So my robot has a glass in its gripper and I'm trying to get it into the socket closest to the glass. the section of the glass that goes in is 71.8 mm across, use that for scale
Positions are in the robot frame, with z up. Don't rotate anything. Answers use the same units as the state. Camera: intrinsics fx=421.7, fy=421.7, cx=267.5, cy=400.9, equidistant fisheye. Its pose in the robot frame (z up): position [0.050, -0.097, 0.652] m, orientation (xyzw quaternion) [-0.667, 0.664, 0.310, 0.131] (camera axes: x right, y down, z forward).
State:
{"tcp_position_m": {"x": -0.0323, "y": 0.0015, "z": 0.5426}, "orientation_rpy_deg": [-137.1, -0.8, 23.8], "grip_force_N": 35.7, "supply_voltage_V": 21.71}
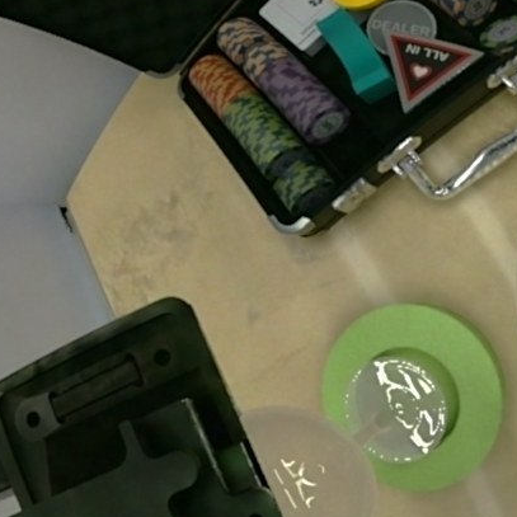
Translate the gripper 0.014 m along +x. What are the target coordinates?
{"x": -0.0183, "y": 0.0015, "z": 0.5426}
